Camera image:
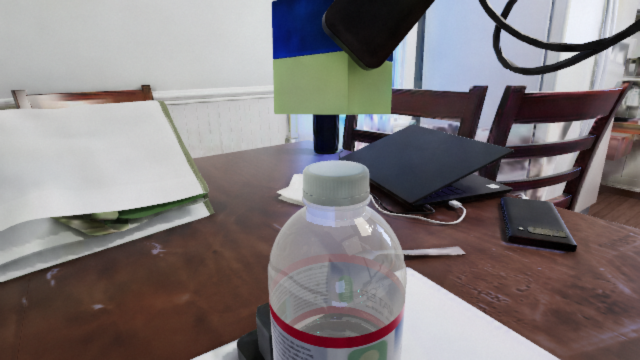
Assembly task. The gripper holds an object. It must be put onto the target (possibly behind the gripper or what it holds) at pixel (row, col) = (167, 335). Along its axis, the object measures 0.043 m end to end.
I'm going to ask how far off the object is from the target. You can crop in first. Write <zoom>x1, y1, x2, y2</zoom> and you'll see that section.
<zoom>190, 0, 450, 260</zoom>
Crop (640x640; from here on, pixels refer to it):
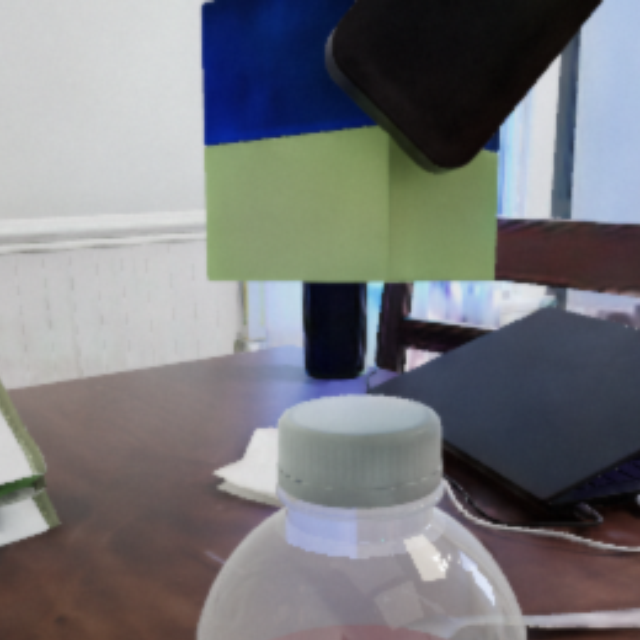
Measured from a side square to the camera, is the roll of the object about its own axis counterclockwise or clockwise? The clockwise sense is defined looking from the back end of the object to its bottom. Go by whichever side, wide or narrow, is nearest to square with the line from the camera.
Clockwise
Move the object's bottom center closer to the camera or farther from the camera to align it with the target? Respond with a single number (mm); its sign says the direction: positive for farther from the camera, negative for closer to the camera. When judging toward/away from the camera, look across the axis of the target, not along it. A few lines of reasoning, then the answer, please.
Bottom at [354, 281], target at [358, 413]
Gap along the axis ≈ 23.2 mm
Pushed straight on, it lands at [355, 426]
Its miss has a component of 13.2 px closer to the camera
Scale that way ≈ 1.72 px/mm
Offset = 13.2 / 1.72 = 7.7 mm
Answer: 7.7
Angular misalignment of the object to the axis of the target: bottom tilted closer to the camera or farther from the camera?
Closer
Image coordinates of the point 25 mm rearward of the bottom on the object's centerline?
[355, 108]
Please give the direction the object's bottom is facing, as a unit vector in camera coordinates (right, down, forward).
[0.00, 0.98, 0.19]
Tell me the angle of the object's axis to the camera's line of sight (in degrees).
90 degrees
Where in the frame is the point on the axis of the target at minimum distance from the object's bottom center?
[358, 275]
